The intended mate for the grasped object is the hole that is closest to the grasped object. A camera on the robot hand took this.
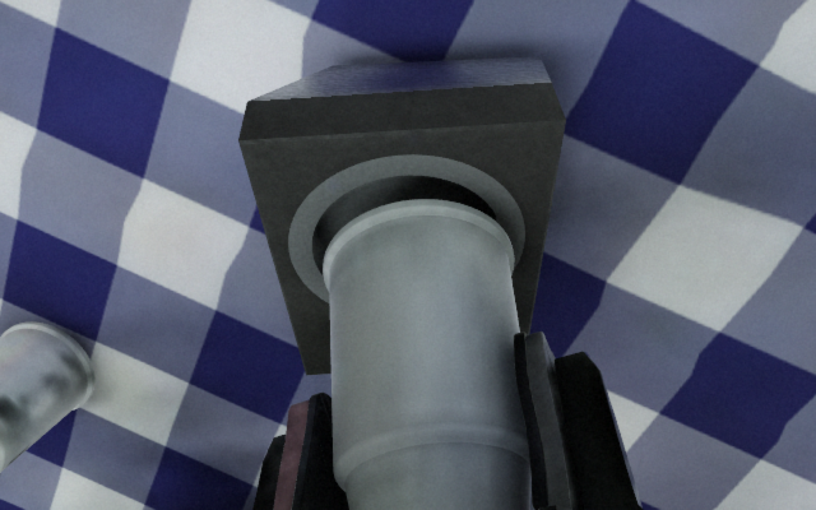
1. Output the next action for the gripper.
Swing the grasped object's back end 3 degrees closer to the camera, pivoting on its leading end. Move the grasped object 0.2 cm left and 0.1 cm farther from the camera. Then guide it straight in.
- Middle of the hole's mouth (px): (407, 249)
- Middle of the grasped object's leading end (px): (418, 266)
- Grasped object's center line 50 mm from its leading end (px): (436, 468)
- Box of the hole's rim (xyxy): [312, 175, 502, 308]
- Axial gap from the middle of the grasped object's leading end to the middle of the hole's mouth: 0.7 cm
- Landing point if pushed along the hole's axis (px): (416, 246)
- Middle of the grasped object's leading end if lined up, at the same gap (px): (408, 269)
